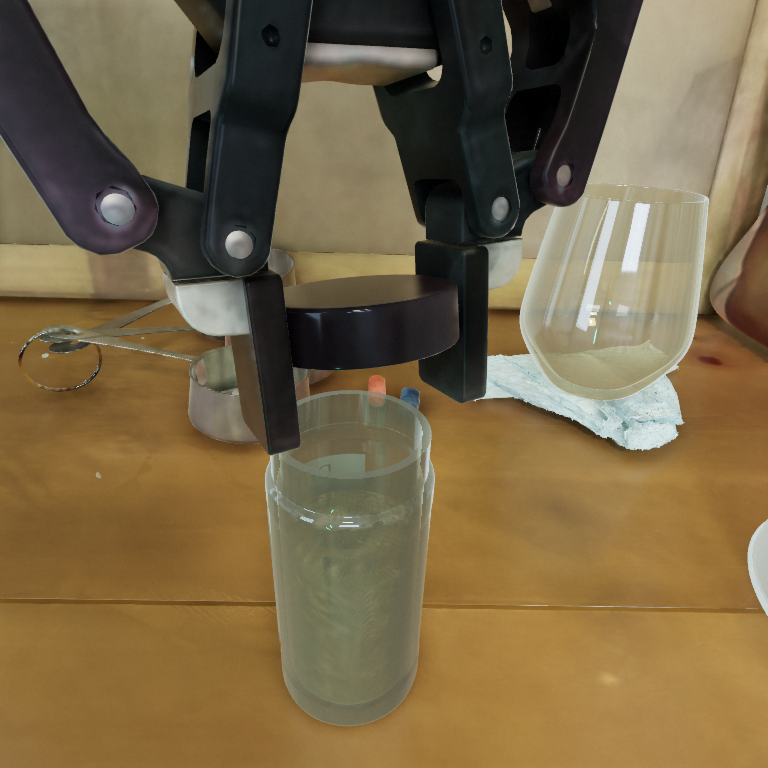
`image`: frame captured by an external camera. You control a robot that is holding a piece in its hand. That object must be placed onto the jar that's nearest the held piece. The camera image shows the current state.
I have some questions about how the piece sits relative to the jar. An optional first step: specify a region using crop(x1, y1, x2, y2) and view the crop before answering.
crop(230, 260, 510, 540)
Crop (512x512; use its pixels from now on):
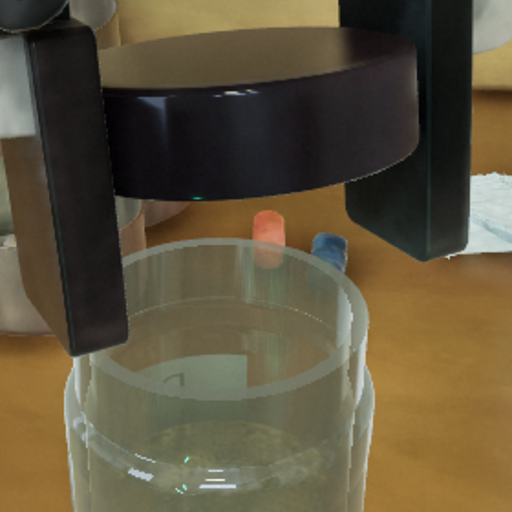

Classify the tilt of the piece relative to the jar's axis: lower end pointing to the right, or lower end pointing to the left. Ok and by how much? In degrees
right, 5°

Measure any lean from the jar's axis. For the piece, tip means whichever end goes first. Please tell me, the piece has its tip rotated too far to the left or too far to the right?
Too far to the right.

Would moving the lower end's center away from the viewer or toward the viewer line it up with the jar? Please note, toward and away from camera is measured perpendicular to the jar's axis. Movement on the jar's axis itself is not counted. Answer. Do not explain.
toward

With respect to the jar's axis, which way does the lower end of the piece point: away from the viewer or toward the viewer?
toward

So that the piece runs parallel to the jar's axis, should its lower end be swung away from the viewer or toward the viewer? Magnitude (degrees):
away, 9°

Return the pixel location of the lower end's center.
(243, 148)

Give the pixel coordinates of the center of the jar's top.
(220, 308)

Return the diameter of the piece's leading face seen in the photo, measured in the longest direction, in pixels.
354 px

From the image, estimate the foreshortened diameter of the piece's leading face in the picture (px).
89 px

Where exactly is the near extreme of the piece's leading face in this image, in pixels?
(241, 200)

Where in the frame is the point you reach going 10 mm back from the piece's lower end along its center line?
(236, 69)

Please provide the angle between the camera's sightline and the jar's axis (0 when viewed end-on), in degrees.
57°

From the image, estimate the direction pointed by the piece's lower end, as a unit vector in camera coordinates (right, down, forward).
[0.07, 0.94, 0.33]

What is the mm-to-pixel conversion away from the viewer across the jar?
4.2

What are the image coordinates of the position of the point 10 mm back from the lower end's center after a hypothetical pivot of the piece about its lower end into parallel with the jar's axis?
(243, 72)

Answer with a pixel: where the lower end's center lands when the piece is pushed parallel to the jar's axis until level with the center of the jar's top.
(241, 284)

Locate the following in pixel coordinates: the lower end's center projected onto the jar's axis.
(220, 168)
